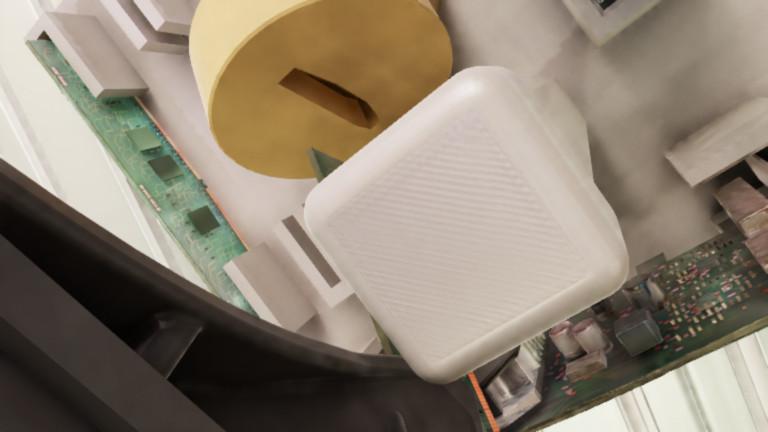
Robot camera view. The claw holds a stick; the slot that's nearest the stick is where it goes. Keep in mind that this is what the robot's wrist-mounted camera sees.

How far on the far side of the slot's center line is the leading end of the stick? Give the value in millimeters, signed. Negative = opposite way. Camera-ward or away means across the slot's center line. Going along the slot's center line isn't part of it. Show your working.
Leading end at [348, 167], slot at [337, 100]
Gap along the axis ≈ 17.4 mm
Pushed straight in, it lands at [327, 117]
Its miss has a component of 11.5 px to the far side
Scale that way ≈ 2.47 px/mm
Offset = 11.5 / 2.47 = 4.7 mm
Answer: 4.7
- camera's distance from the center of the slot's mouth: 16.0 cm
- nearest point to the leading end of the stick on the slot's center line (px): [359, 150]
